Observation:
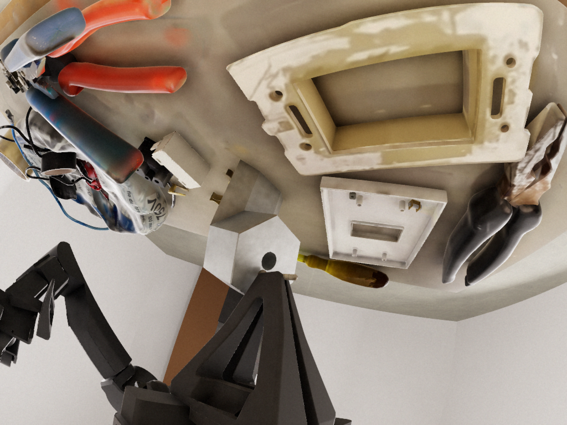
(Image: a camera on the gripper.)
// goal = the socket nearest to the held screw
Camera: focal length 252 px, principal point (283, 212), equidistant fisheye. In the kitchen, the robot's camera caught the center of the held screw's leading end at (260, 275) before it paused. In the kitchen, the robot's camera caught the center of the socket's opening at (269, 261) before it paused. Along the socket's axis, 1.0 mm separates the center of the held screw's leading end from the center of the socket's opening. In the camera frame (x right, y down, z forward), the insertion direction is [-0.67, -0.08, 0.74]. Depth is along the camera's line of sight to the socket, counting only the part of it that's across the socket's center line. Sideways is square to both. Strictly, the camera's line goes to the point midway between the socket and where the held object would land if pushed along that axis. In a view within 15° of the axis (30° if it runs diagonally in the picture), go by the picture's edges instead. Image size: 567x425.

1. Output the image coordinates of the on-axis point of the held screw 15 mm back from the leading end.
(282, 276)
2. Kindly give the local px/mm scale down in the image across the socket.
1.8
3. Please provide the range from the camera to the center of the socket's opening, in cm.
14.1 cm
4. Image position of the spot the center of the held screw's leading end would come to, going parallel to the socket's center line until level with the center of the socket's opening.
(259, 274)
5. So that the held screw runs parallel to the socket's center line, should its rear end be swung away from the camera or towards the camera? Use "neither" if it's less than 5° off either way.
neither
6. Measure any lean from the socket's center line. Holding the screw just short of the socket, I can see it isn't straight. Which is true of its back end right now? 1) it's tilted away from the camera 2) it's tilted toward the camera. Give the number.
1
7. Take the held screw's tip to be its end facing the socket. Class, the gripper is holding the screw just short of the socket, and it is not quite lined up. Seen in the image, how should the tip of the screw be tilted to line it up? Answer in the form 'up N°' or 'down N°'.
up 14°
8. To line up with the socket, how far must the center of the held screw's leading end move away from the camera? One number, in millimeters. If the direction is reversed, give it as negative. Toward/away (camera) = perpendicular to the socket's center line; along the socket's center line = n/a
2.7
